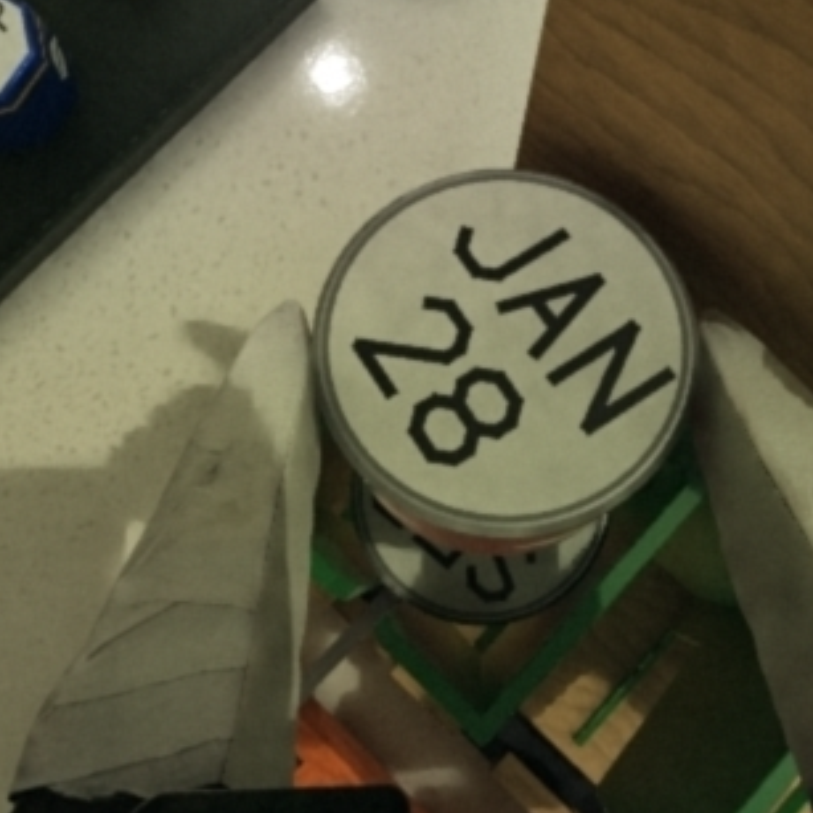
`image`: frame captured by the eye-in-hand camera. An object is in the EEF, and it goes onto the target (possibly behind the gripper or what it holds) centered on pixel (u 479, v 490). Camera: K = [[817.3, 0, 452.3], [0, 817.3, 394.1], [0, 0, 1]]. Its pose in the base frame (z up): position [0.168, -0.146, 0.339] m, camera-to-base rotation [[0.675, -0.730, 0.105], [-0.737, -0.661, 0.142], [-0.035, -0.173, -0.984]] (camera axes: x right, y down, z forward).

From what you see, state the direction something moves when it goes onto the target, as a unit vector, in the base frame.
[0.00, 0.00, -1.00]
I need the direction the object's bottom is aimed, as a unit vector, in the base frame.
[-0.08, -0.05, -1.00]
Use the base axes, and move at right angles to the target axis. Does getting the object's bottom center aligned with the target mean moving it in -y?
Yes
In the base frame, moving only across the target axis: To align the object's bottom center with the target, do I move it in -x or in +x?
-x
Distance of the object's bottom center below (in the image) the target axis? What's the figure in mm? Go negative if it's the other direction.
-14
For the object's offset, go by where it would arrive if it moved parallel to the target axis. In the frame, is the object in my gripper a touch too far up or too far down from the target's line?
up
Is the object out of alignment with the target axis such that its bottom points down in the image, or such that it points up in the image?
Down
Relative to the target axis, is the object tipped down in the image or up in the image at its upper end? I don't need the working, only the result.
Up
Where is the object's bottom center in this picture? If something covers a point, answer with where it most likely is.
(495, 404)
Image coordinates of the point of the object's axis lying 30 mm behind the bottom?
(502, 352)
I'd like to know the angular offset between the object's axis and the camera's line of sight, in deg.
15°
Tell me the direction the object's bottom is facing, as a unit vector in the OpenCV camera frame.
[0.01, 0.26, 0.97]
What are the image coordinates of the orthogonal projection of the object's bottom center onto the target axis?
(479, 483)
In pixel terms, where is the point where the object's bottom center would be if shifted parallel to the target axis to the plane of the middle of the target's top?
(493, 420)
